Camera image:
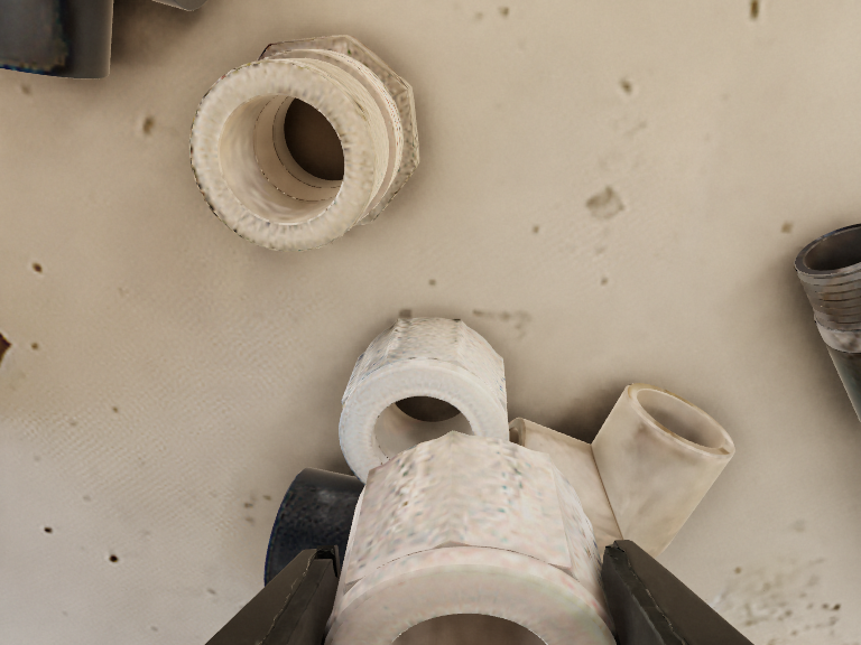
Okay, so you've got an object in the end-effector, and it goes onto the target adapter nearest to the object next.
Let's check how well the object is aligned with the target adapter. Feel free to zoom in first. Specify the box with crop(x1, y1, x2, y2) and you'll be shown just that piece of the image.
crop(240, 155, 730, 645)
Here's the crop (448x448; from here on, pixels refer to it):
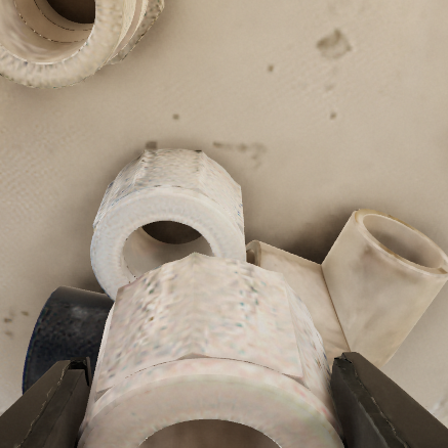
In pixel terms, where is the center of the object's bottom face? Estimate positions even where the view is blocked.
[208, 343]
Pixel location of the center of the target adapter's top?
[167, 261]
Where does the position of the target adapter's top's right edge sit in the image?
[246, 268]
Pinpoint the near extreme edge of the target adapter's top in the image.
[171, 191]
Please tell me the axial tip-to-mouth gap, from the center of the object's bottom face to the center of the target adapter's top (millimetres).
36 mm
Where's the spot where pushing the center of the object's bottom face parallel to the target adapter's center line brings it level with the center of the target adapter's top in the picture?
[210, 239]
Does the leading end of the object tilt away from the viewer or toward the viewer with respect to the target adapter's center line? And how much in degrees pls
toward, 1.1 degrees
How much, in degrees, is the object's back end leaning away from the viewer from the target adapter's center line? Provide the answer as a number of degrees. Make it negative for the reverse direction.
1.1
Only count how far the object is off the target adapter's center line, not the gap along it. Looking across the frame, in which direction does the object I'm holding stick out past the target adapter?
To the right.
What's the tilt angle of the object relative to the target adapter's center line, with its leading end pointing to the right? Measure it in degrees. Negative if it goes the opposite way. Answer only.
-1.2
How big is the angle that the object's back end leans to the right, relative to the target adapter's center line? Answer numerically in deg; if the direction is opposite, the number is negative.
1.2
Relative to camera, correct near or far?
Far
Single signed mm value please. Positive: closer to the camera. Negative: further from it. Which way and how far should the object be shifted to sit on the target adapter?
-7
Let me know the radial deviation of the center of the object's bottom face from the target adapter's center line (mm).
12 mm
